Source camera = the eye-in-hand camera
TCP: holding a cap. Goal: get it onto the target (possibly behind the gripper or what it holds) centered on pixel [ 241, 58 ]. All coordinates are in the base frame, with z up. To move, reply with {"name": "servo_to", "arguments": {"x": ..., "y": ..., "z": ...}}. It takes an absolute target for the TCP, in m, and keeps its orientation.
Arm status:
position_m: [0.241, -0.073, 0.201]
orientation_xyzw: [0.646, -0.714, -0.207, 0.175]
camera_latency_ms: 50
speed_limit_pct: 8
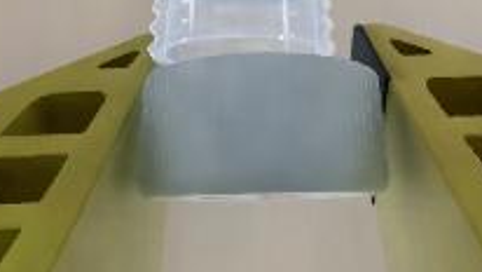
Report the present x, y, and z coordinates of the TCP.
[0.241, -0.073, 0.201]
